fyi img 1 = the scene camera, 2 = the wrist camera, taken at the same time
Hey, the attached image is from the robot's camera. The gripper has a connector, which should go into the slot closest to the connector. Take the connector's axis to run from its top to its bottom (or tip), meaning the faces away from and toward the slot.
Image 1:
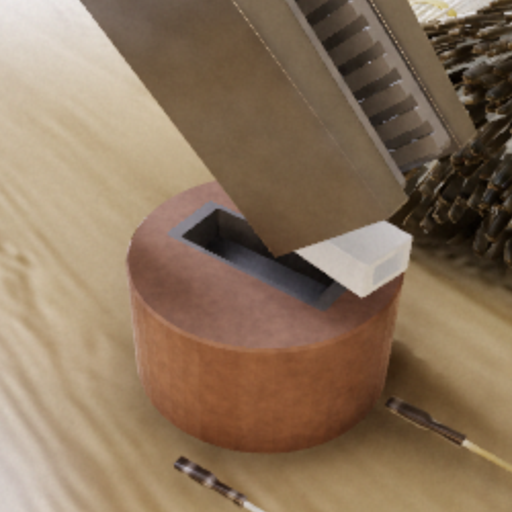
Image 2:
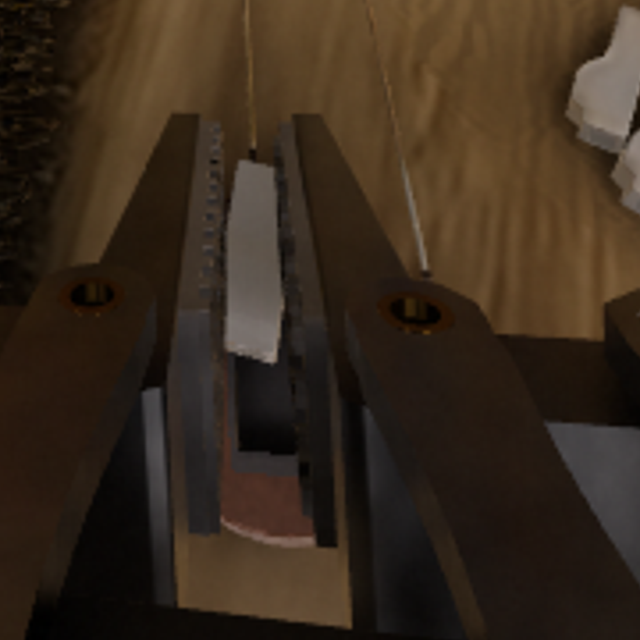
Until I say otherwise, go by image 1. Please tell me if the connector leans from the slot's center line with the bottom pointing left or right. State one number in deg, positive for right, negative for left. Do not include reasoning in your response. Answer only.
+1
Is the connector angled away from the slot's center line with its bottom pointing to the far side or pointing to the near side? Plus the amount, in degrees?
1° to the far side
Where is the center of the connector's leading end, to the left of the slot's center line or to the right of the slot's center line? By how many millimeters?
9 mm right
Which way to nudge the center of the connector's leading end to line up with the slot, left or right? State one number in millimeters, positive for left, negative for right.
+9
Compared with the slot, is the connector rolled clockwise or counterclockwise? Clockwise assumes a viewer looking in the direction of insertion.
Clockwise
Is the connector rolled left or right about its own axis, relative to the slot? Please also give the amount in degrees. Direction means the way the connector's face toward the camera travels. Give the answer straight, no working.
12° left
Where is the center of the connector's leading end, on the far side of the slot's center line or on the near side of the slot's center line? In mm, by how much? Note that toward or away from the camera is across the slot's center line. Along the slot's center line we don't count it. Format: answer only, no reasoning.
5 mm to the near side
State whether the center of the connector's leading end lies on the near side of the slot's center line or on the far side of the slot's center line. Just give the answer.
Near side
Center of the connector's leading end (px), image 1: (320, 241)
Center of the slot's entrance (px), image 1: (262, 251)
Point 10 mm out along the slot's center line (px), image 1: (263, 203)
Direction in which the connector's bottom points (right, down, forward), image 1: [0.10, 0.73, 0.68]
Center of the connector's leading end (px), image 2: (256, 262)
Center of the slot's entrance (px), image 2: (267, 346)
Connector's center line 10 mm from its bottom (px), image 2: (255, 243)
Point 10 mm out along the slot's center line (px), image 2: (264, 331)
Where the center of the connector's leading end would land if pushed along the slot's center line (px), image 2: (258, 273)
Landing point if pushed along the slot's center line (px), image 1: (317, 273)
